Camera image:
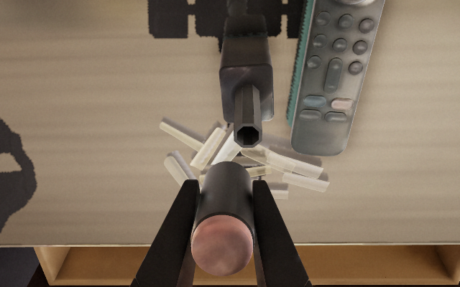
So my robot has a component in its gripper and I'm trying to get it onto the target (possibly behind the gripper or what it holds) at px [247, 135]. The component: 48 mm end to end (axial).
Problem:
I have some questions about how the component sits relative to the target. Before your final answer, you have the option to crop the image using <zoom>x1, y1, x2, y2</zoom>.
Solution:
<zoom>120, 27, 380, 287</zoom>
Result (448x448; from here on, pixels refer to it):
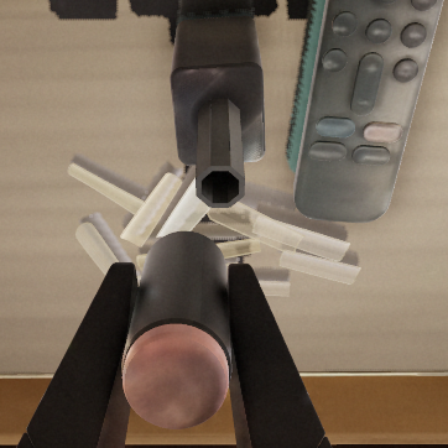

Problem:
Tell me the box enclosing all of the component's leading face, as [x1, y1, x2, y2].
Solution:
[143, 230, 226, 309]

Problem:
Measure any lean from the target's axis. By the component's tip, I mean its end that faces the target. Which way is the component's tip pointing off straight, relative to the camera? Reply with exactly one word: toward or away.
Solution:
away

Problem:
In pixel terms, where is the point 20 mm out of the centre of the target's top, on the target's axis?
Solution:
(220, 234)

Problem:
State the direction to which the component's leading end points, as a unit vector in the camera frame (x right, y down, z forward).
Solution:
[0.02, -0.25, 0.97]

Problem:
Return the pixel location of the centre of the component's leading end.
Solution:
(185, 270)

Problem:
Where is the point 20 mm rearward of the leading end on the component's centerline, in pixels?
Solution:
(181, 309)

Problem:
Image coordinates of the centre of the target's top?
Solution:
(220, 187)

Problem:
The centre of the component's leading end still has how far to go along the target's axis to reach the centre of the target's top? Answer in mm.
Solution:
33 mm

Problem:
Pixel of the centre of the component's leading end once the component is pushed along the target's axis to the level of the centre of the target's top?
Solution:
(189, 187)
